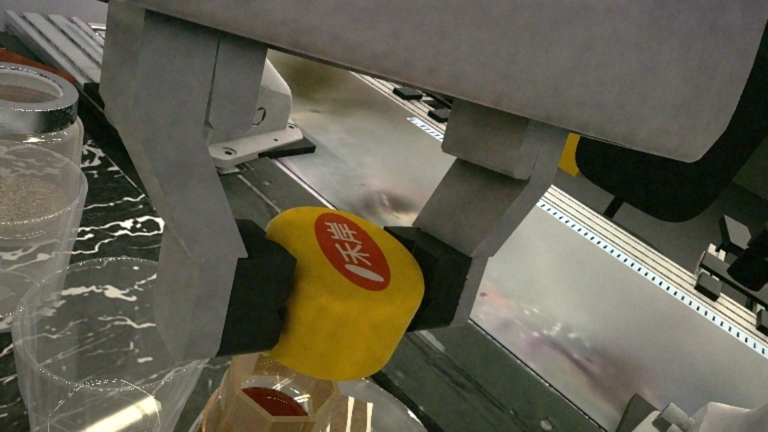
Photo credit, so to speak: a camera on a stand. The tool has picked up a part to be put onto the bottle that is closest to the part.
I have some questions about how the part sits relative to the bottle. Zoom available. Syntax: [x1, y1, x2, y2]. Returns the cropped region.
[180, 152, 460, 432]
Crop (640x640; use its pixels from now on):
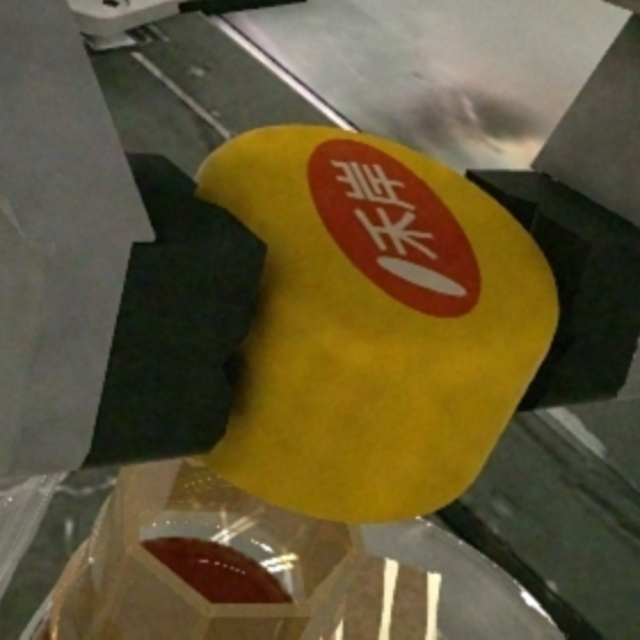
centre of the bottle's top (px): (245, 509)
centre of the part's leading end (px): (318, 380)
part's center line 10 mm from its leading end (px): (360, 289)
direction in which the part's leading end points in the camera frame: [-0.39, 0.82, 0.41]
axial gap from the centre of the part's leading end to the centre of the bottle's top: 24.6 mm
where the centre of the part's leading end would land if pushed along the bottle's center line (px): (239, 562)
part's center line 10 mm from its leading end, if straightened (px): (355, 292)
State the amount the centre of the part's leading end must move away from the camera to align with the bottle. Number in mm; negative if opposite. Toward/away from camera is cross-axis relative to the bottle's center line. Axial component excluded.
+6.2
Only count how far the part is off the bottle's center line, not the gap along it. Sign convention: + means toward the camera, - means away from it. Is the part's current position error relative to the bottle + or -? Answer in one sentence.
The error is +.
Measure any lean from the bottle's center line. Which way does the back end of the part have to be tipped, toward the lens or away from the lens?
Toward the lens
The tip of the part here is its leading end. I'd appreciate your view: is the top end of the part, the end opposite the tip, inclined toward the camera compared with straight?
No
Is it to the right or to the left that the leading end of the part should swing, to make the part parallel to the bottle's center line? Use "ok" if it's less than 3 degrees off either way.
ok
